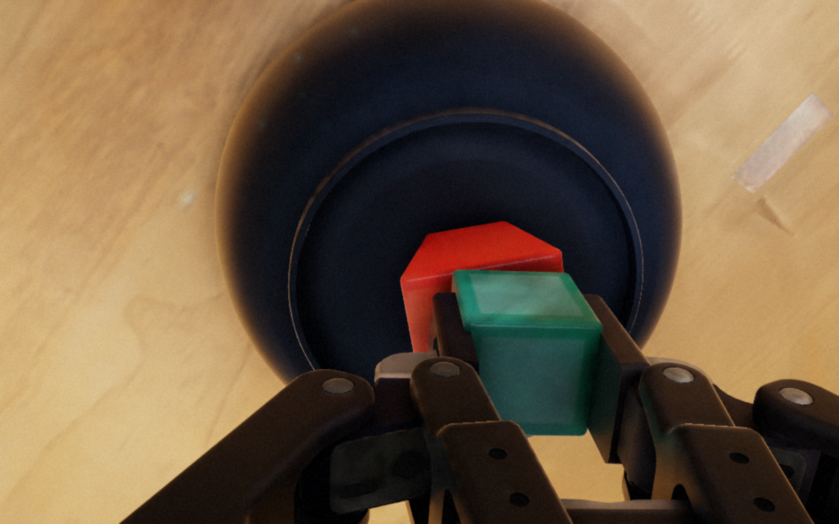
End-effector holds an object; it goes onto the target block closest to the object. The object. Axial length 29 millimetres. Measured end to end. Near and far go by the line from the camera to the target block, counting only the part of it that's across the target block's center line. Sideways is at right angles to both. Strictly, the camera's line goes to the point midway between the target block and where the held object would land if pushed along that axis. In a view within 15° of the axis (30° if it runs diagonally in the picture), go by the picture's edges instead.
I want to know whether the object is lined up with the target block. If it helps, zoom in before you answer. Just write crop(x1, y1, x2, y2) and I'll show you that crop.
crop(350, 120, 690, 460)
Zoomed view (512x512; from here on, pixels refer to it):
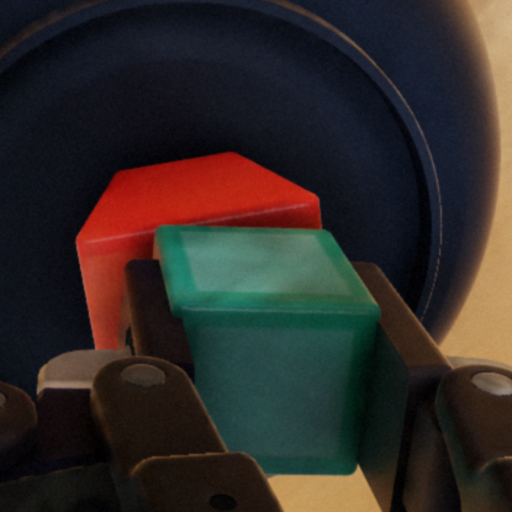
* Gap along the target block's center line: 2.1 mm
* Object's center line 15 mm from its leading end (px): (251, 345)
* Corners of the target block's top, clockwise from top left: (74, 238), (320, 196), (339, 400), (112, 439)
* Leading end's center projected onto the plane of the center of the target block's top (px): (233, 297)
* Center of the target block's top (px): (212, 322)
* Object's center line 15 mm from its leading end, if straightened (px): (252, 345)

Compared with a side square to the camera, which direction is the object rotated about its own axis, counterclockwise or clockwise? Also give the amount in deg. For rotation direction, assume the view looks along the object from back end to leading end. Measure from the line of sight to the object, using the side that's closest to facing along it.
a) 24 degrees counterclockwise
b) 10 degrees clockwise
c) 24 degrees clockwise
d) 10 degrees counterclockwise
c

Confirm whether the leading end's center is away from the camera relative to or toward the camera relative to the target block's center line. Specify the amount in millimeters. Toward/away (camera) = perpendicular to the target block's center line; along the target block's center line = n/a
3.1 mm toward

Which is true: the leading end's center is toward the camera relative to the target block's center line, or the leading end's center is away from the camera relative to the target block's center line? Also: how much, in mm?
3.1 mm toward
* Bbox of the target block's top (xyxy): [74, 196, 339, 439]

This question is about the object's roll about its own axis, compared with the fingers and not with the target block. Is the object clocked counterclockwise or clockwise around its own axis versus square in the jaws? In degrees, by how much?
1 degree counterclockwise

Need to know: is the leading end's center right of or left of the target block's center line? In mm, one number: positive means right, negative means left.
4.7

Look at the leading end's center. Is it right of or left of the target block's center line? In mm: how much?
4.7 mm right

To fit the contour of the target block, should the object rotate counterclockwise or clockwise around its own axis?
Counterclockwise

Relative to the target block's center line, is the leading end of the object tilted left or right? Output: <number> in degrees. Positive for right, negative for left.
1

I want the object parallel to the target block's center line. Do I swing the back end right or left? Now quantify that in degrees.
1 degree right
